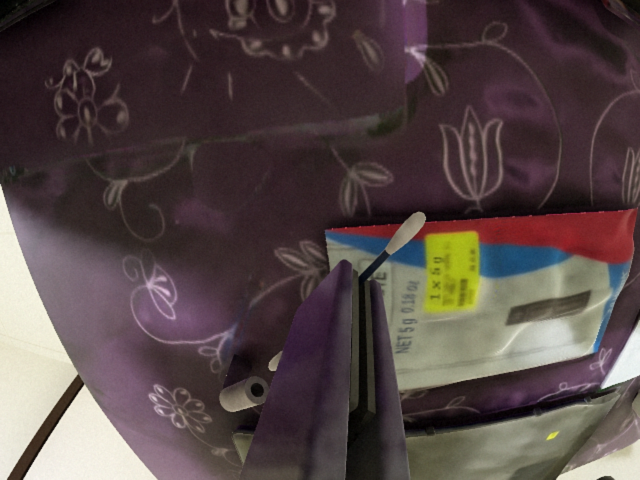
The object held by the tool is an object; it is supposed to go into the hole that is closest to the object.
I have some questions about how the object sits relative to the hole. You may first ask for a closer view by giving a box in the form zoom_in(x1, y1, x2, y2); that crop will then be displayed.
zoom_in(200, 320, 300, 420)
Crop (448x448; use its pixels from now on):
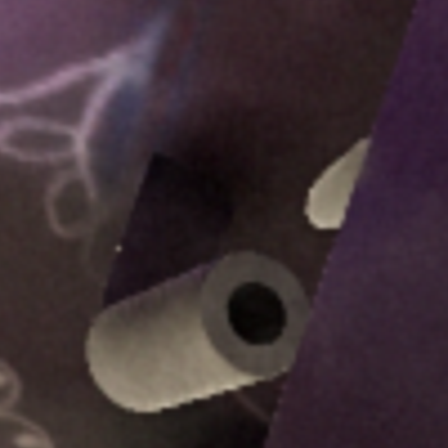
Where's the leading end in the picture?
(316,217)
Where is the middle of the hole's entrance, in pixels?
(256,313)
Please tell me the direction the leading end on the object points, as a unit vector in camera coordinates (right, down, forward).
[-0.58, 0.70, 0.41]
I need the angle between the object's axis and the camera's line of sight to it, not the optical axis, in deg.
43.4
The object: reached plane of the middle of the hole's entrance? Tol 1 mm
no
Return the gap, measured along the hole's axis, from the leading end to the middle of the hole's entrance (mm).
14.8
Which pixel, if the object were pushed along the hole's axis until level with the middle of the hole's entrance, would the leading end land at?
(232,255)
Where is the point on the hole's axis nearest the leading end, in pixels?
(343,280)
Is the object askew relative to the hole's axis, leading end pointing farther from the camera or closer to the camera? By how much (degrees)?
Unclear from this view: somewhere between 26.0° closer and 9.0° farther. I'd look again from closer, or from another side.
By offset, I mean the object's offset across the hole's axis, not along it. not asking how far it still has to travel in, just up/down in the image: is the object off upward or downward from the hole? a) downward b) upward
b
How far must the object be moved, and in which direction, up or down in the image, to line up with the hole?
5.9 mm down
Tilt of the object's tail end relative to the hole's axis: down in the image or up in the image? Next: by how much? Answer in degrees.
Unclear from this view: probably between 20.0° up and 10.0° down. I'd look again from closer, or from another side.
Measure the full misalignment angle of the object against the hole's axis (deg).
13.7
